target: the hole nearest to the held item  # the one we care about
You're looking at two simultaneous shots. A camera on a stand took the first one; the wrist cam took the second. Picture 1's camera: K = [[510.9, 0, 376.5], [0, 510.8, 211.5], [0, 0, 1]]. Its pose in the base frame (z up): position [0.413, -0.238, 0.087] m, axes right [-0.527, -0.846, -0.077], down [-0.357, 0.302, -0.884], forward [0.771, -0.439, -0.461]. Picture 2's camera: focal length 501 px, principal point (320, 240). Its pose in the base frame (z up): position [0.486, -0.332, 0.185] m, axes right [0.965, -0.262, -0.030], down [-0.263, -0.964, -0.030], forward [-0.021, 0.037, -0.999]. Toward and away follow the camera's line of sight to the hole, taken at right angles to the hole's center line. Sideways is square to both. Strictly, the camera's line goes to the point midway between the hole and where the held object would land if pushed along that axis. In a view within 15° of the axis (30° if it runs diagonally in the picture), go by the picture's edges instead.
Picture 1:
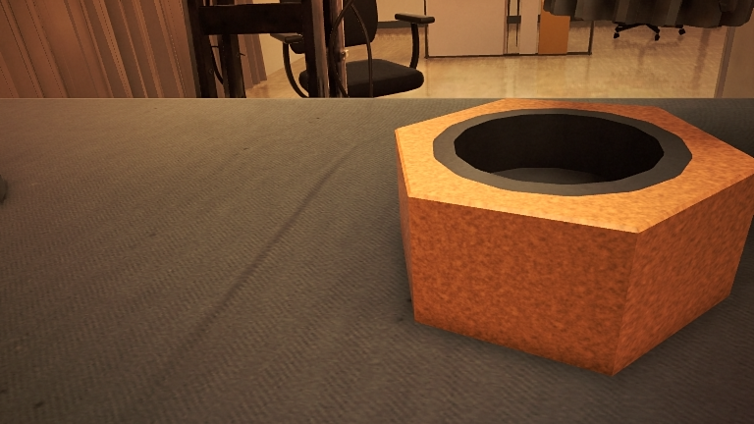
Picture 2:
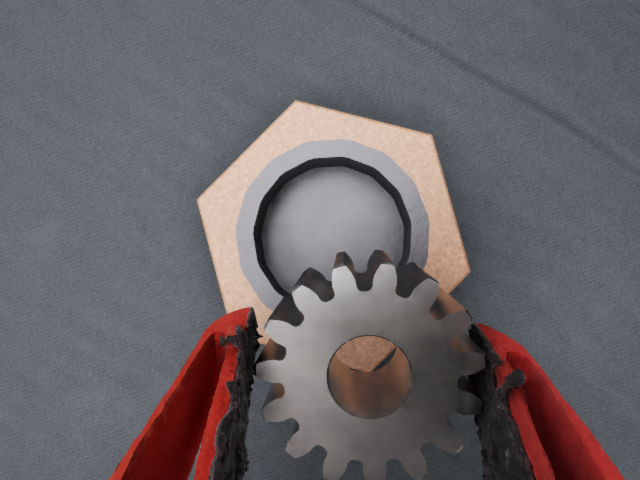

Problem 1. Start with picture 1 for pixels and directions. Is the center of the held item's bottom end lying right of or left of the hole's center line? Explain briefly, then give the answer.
Bottom at (638, 15), hole at (552, 143)
Gap along the axis ≈ 24.0 mm
Pushed straight in, it lands at (623, 116)
Its miss has a component of 67.1 px right
Scale that way ≈ 4.51 px/mm
Offset = 67.1 / 4.51 = 14.9 mm
Answer: Right

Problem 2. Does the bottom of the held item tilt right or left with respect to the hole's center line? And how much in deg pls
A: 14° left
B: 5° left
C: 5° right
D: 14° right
B

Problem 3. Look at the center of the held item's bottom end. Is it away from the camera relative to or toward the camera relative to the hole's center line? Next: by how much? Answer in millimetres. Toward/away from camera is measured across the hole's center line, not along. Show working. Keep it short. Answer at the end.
Bottom at (638, 15), hole at (552, 143)
Gap along the axis ≈ 24.0 mm
Pushed straight in, it lands at (623, 116)
Its miss has a component of 29.7 px away from the camera
Scale that way ≈ 1.36 px/mm
Offset = 29.7 / 1.36 = 21.8 mm
Answer: Away, 21.8 mm

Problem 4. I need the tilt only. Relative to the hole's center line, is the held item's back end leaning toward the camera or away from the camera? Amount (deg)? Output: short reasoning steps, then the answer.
If it were straight, the held item would be seen about 82° from end-on
It's seen about 85° from end-on
Its back end leans 85 - 82 = 3° away from the camera, so its bottom points toward the camera
Answer: Away, 3°

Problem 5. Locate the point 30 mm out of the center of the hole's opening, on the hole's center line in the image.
(565, 1)

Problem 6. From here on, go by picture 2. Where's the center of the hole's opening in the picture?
(332, 235)

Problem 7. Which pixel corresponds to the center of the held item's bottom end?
(364, 339)

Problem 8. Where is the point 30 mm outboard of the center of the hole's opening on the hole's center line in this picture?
(331, 229)

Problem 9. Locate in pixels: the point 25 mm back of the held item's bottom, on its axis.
(369, 376)

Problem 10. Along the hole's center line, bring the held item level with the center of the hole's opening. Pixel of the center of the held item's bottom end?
(359, 325)
